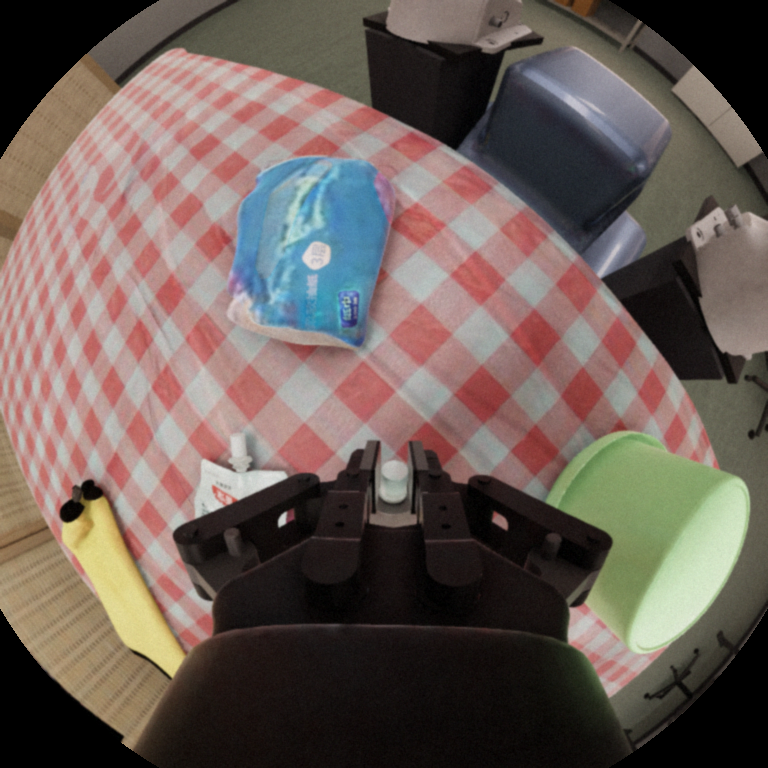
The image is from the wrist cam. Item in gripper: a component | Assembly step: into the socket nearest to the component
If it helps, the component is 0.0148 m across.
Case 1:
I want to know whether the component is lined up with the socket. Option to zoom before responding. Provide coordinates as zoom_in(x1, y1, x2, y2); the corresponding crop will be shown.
zoom_in(340, 430, 440, 530)
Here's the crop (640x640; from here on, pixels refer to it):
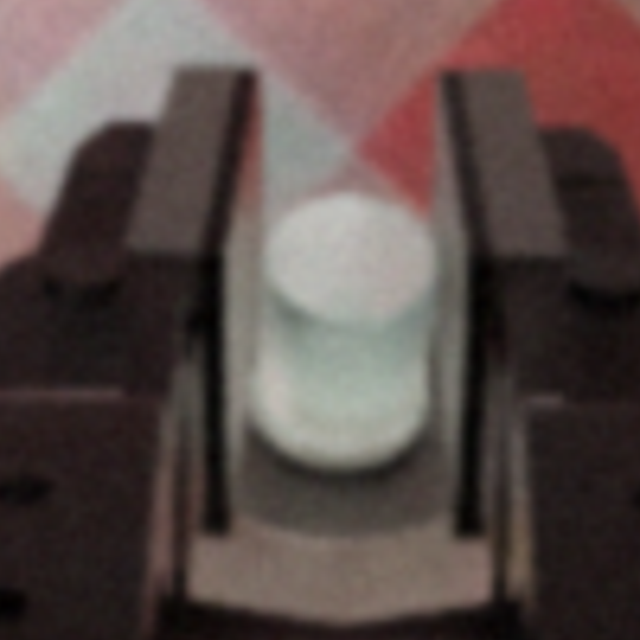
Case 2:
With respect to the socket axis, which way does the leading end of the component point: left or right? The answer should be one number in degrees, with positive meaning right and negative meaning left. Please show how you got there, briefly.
Leading end at (339, 400)
10 mm back along its center line: (345, 326)
If it were straight, that would be at (342, 315)
The difference has a component of 3.2 px right
At about 12.37 px/mm, that's 3.2 / 12.37 = 0.3 mm
Its tail end leans asin(0.3 / 10) = 2° that way, so its leading end points left
=> -2
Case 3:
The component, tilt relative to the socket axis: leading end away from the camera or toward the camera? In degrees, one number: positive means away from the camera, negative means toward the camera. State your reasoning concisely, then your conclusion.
Leading end at (339, 400)
10 mm back along its center line: (345, 326)
If it were straight, that would be at (342, 315)
The difference has a component of 10.1 px toward the camera
At about 8.36 px/mm, that's 10.1 / 8.36 = 1.2 mm
Its tail end leans asin(1.2 / 10) = 7° that way, so its leading end points away from the camera
=> +7
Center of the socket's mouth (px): (342, 414)
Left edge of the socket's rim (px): (247, 410)
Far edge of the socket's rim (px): (344, 349)
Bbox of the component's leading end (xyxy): [250, 333, 426, 471]
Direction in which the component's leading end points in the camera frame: [-0.03, 0.84, 0.54]
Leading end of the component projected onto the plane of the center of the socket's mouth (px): (338, 408)
